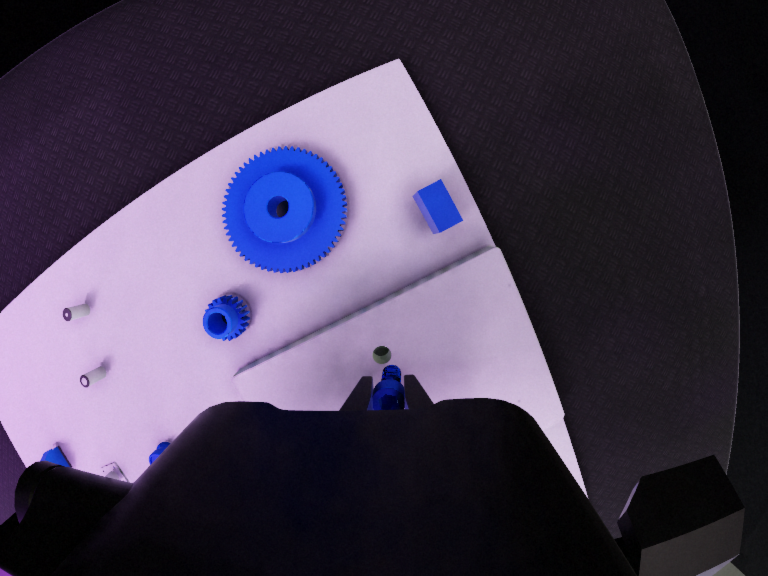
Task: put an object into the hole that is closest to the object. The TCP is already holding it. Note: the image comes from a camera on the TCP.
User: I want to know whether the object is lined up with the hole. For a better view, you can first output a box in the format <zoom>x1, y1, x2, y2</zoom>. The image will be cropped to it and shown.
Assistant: <zoom>320, 330, 420, 430</zoom>
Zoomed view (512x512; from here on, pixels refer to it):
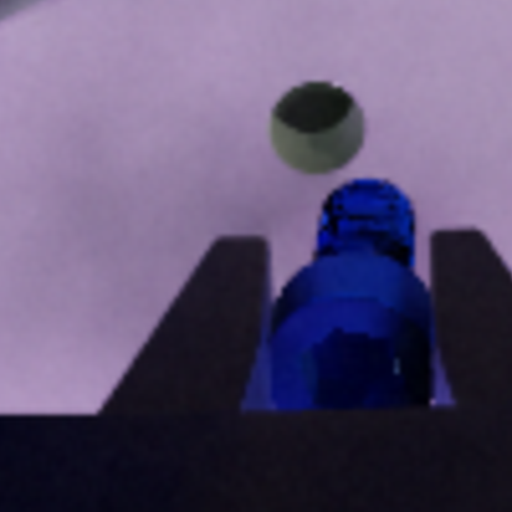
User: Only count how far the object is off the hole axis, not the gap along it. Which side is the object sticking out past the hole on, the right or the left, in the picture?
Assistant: right
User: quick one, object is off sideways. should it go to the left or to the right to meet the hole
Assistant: to the left
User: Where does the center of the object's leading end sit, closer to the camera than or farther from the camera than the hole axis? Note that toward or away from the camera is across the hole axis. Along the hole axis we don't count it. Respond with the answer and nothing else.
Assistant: farther
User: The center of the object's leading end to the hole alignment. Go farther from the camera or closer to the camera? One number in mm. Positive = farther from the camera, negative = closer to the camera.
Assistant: -3.5
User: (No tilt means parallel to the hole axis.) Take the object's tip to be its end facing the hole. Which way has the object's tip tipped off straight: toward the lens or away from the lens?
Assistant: Toward the lens, by 5°.
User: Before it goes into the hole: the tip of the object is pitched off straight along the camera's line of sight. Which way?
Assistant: Toward the lens
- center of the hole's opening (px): (317, 128)
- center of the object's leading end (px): (367, 219)
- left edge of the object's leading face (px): (319, 225)
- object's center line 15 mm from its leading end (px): (357, 297)
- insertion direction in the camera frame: [-0.05, -0.11, 0.99]
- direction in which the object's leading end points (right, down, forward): [0.07, -0.21, 0.97]
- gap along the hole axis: 19.0 mm
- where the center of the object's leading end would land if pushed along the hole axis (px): (354, 156)
